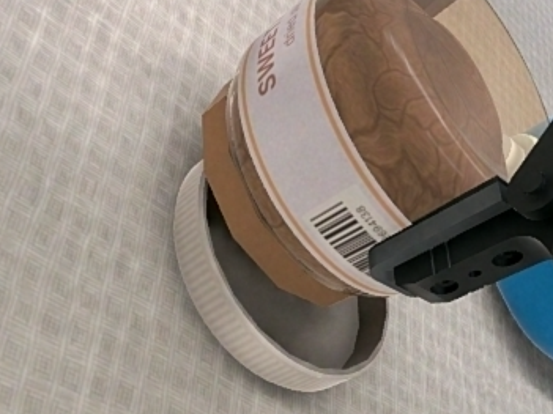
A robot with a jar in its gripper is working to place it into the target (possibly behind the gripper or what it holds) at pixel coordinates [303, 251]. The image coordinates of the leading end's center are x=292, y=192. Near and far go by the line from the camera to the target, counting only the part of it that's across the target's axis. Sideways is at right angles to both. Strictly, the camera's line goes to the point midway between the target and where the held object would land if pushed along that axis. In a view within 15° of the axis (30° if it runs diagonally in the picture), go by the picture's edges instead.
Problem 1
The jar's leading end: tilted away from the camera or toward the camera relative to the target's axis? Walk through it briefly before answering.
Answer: Leading end at x=292, y=192
50 mm back along its center line: x=435, y=100
If it were straight, that would be at x=430, y=95
The difference has a component of 2.1 px away from the camera
At about 1.57 px/mm, that's 2.1 / 1.57 = 1.3 mm
Its tail end leans asin(1.3 / 50) = 1° that way, so its leading end points toward the camera
=> Toward
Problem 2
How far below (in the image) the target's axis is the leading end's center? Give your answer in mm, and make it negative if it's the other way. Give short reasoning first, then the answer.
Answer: Leading end at x=292, y=192, target at x=303, y=251
Gap along the axis ≈ 4.5 mm
Pushed straight in, it lands at x=282, y=199
Its miss has a component of 55.3 px up in the image
Scale that way ≈ 3.23 px/mm
Offset = 55.3 / 3.23 = 17.1 mm
=> -17.1
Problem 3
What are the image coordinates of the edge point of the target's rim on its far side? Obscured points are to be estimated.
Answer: x=356, y=213
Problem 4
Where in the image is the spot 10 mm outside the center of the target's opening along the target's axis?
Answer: x=327, y=237
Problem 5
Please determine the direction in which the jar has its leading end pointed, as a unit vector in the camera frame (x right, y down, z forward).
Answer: [-0.62, 0.31, 0.72]
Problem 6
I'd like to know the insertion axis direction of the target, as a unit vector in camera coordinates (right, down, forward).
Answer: [-0.59, 0.33, 0.74]
